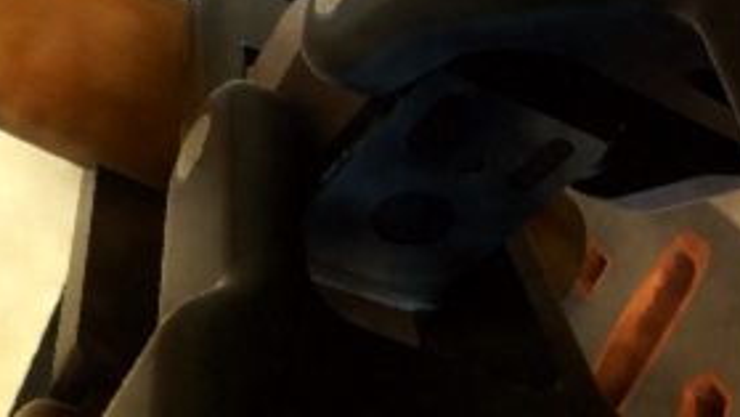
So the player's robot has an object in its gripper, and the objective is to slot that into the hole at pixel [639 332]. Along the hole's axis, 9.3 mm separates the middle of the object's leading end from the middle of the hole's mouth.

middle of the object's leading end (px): (560, 279)
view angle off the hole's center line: 52 deg
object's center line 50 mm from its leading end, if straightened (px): (229, 131)
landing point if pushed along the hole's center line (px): (614, 303)
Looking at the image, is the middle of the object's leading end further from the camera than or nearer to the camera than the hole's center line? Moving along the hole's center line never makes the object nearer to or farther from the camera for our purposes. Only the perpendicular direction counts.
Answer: further
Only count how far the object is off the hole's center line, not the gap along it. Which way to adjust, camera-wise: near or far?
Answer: Near.
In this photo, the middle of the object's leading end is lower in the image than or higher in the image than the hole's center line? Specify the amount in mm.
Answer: higher, 2 mm
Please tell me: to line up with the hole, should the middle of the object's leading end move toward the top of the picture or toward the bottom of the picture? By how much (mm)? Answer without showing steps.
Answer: down, 2 mm
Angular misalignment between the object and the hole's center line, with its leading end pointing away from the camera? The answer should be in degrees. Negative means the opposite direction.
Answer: 0
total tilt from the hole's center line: 1 deg
